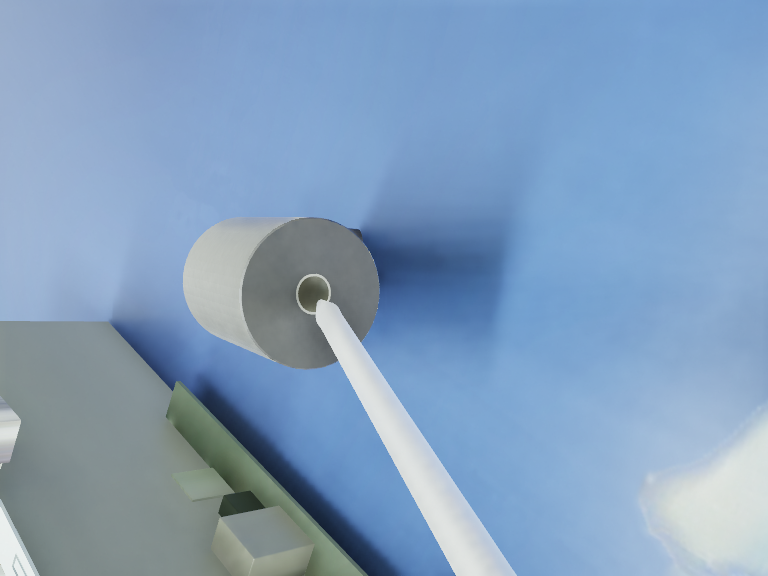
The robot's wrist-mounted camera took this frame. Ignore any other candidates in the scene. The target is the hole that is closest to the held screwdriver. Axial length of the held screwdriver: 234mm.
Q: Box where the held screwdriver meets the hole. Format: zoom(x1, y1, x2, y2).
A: zoom(260, 240, 410, 390)
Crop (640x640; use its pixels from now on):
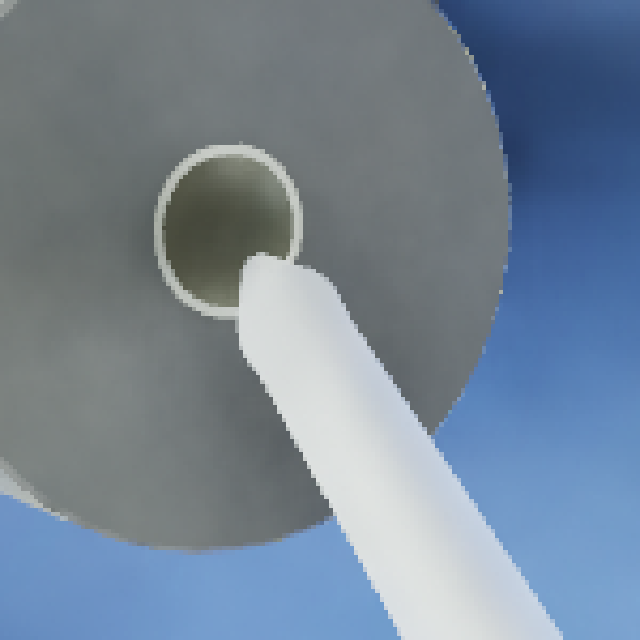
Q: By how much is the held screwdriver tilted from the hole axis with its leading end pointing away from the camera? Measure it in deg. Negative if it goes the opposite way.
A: 13.6
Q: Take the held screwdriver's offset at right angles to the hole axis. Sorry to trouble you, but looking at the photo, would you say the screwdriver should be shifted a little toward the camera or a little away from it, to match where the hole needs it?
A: toward
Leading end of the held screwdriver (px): [260, 271]
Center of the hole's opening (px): [228, 231]
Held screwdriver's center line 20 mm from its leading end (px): [317, 380]
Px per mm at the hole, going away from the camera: 16.5
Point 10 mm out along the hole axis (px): [306, 247]
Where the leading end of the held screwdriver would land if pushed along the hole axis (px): [242, 267]
